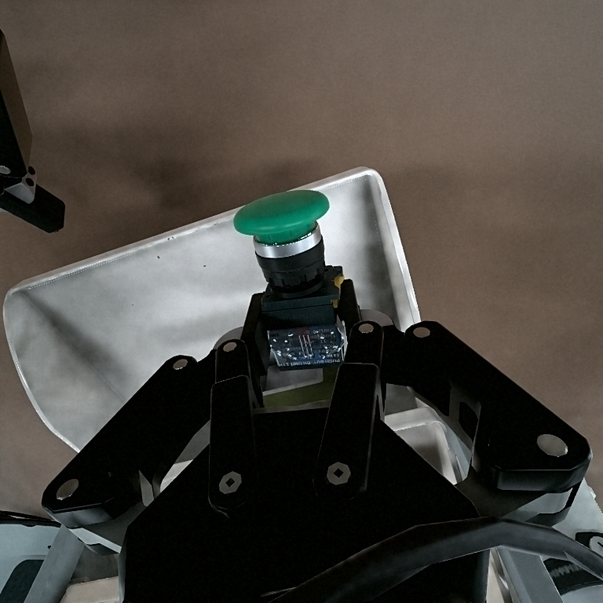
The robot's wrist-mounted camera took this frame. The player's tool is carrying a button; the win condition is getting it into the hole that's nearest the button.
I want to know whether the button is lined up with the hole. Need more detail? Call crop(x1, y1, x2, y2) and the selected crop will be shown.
crop(120, 160, 450, 490)
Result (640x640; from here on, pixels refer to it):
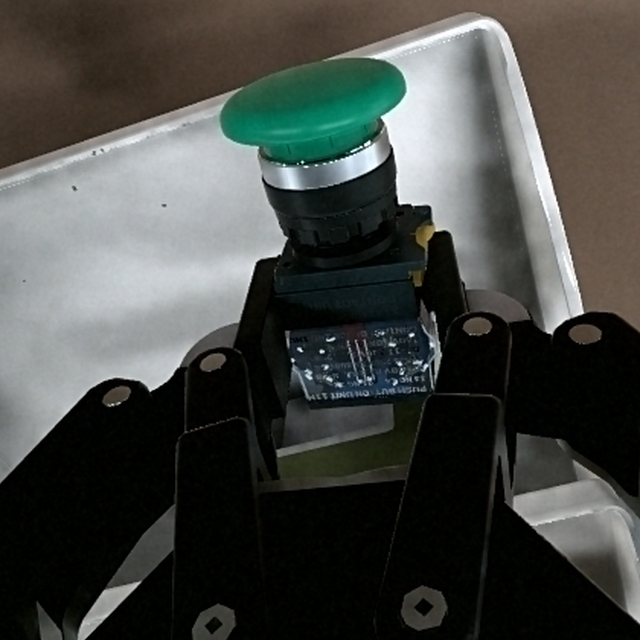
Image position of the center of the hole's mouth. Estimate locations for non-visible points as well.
x=323, y=397
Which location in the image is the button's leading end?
x=376, y=367
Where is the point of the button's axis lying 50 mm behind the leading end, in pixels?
x=336, y=202
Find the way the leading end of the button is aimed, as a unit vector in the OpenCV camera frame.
[0.20, 0.83, 0.51]
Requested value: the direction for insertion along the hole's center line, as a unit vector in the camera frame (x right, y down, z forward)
[0.33, 0.77, 0.54]
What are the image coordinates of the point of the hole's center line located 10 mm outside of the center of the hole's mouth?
x=310, y=374
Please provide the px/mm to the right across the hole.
3.5
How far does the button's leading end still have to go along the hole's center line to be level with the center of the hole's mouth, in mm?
12 mm
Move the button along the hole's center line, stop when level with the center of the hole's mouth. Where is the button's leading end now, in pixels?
x=389, y=397
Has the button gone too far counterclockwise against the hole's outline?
No
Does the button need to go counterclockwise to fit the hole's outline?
Yes
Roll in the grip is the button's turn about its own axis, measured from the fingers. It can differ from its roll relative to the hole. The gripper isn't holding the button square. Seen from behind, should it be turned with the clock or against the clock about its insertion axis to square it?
It should be turned against the clock.
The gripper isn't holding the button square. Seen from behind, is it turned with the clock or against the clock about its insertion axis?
It's turned with the clock.
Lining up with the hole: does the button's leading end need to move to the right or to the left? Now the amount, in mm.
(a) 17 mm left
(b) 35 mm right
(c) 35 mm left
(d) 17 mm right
a
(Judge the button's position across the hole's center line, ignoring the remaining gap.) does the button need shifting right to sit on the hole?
no
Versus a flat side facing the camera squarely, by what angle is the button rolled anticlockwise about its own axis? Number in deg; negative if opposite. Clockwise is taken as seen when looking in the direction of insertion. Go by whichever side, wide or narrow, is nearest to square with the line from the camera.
-13
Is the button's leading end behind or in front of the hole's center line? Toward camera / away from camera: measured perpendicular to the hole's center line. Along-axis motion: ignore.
In front
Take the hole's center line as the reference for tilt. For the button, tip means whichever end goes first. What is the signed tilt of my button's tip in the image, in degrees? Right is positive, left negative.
-8°
